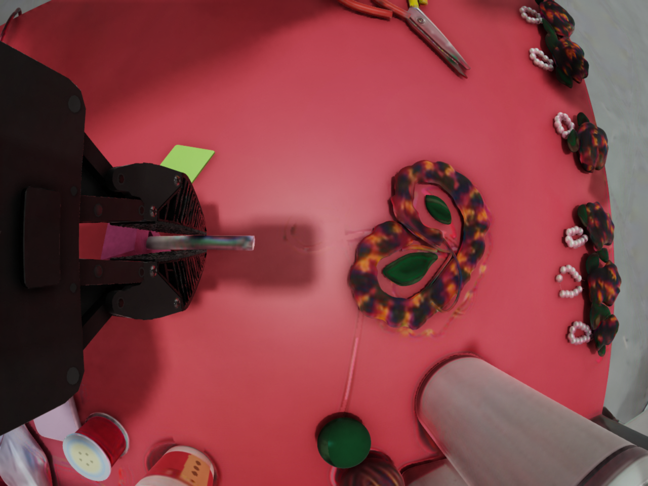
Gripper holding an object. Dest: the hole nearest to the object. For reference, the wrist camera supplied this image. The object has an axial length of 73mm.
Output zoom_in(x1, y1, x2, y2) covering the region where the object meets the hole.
zoom_in(110, 190, 210, 290)
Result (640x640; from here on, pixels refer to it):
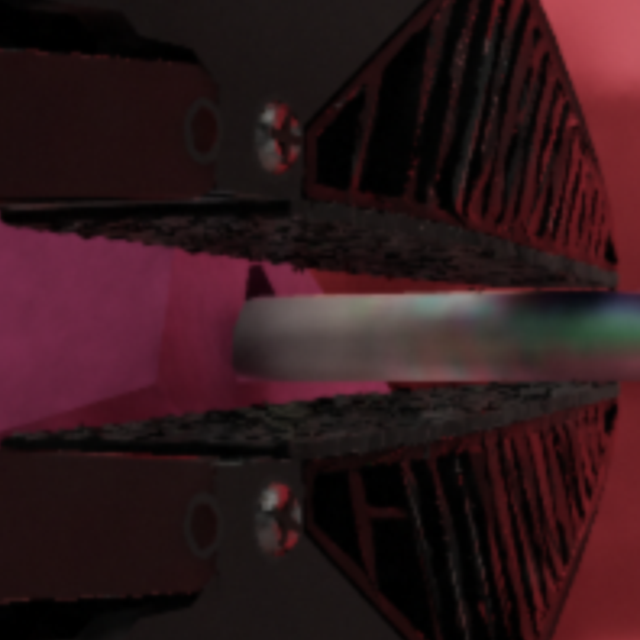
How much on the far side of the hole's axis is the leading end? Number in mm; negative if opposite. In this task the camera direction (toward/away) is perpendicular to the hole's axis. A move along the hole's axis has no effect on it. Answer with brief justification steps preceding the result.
Leading end at (247, 339), hole at (263, 317)
Gap along the axis ≈ 1.5 mm
Pushed straight in, it lands at (234, 343)
Its miss has a component of 35.4 px toward the camera
Scale that way ≈ 3.68 px/mm
Offset = 35.4 / 3.68 = 9.6 mm
So: -9.6
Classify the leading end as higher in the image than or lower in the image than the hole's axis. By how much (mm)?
lower, 1.7 mm
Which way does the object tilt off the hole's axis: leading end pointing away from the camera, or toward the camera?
away
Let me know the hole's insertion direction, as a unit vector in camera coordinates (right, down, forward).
[-0.96, 0.25, -0.09]
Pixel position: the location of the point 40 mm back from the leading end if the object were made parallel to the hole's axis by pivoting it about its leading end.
(603, 235)
